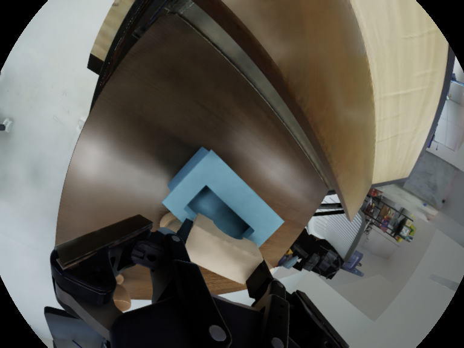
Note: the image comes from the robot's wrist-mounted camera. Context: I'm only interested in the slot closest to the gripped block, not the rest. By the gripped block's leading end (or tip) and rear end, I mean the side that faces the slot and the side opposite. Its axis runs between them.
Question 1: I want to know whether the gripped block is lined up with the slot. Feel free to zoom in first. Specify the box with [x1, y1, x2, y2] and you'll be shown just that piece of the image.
[140, 150, 320, 330]
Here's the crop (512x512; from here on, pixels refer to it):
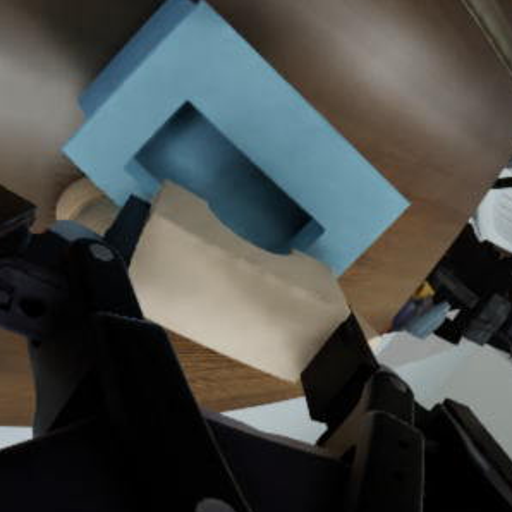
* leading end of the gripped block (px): [227, 260]
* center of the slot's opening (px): [225, 201]
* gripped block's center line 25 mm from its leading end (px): [228, 300]
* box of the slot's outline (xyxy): [121, 99, 326, 291]
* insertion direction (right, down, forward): [-0.07, -0.01, 1.00]
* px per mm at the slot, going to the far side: 3.0
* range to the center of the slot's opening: 15.8 cm
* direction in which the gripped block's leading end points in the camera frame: [-0.07, -0.07, 0.99]
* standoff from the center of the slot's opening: 3.4 mm
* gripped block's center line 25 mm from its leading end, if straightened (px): [228, 295]
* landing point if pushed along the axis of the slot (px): [227, 256]
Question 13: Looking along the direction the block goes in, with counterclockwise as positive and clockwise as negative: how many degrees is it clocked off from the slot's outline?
13°
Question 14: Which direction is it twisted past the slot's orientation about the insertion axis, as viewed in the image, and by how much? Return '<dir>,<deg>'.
counterclockwise,13
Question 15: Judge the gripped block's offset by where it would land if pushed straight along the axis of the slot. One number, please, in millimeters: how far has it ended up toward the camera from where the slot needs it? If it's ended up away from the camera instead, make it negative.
-19.2 mm
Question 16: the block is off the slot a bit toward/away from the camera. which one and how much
away, 19.2 mm
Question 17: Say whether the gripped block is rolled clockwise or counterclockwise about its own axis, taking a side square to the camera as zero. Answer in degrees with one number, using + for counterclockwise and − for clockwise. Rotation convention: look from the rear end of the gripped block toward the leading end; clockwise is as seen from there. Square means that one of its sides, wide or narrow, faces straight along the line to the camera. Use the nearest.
-31
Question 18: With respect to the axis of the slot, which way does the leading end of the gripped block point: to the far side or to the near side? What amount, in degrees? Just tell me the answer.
near side, 4°
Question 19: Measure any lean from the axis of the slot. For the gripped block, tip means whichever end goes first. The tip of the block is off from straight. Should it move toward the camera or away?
away
